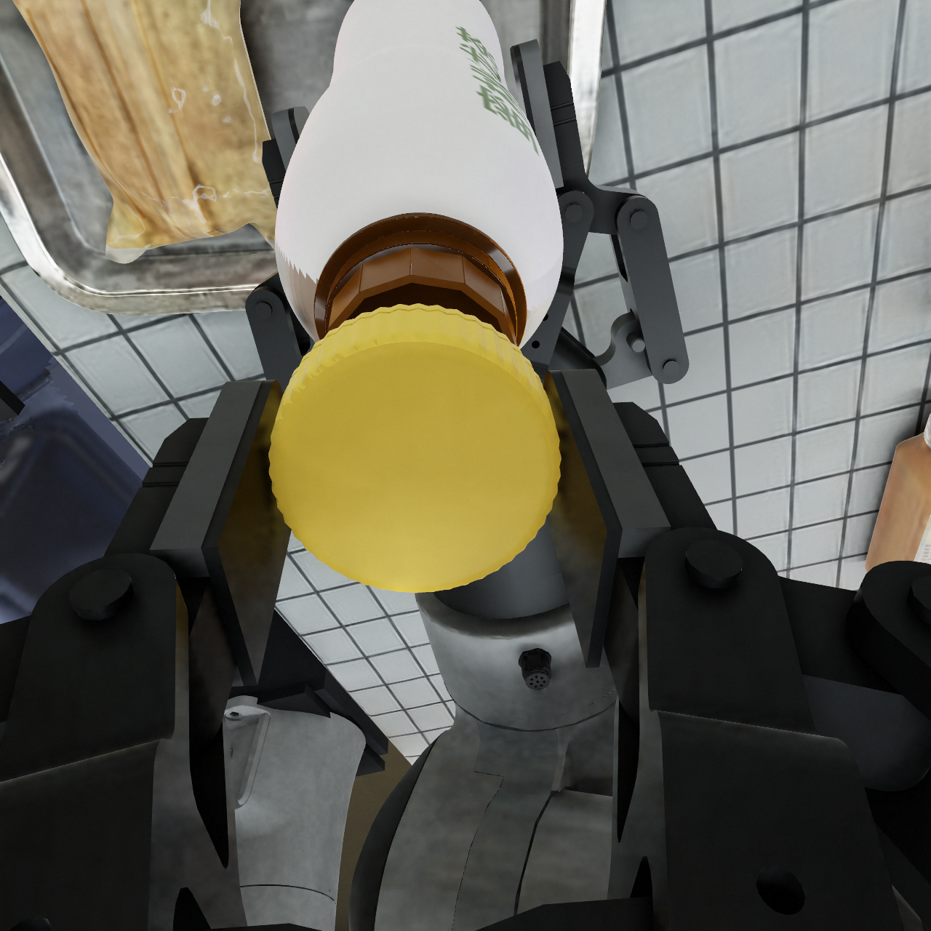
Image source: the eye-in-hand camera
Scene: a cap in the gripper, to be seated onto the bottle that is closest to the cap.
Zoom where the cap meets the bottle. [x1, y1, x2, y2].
[140, 90, 620, 570]
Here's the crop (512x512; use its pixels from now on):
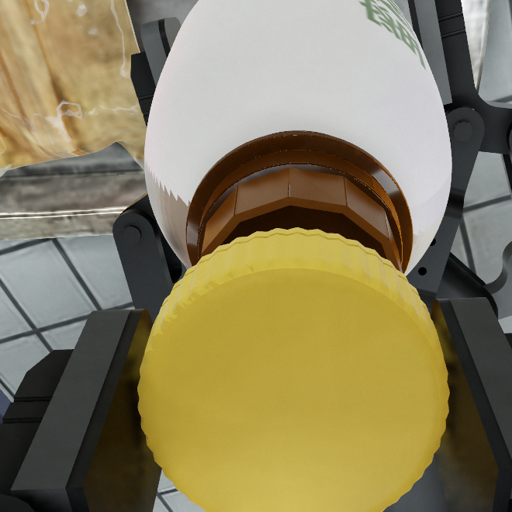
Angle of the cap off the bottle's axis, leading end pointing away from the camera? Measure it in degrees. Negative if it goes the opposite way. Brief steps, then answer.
Leading end at (296, 369)
10 mm back along its center line: (295, 402)
If it were straight, that would be at (295, 419)
The difference has a component of 15.3 px nearer to the camera
At about 5.68 px/mm, that's 15.3 / 5.68 = 2.7 mm
Its back end leans asin(2.7 / 10) = 16° that way, so its leading end points further from the camera
Final answer: 16
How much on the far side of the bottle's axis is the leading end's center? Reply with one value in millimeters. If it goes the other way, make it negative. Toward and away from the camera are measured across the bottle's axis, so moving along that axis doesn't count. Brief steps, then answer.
Leading end at (296, 369), bottle at (300, 292)
Gap along the axis ≈ 23.4 mm
Pushed straight on, it lands at (296, 275)
Its miss has a component of 16.5 px nearer to the camera
Scale that way ≈ 5.15 px/mm
Offset = 16.5 / 5.15 = 3.2 mm
Final answer: -3.2
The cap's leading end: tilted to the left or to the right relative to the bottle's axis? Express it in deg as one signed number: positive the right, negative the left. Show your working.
Leading end at (296, 369)
10 mm back along its center line: (295, 402)
If it were straight, that would be at (295, 419)
The difference has a component of 0.2 px to the left
At about 7.84 px/mm, that's 0.2 / 7.84 = 0.0 mm
Its back end leans asin(0.0 / 10) = 0° that way
Final answer: 0
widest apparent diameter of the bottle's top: 206 px
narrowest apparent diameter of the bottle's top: 171 px
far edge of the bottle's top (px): (300, 371)
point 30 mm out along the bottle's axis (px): (301, 419)
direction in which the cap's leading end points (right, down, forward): [-0.06, -0.45, 0.89]
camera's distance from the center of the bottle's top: 12.4 cm
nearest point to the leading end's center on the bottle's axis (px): (301, 386)
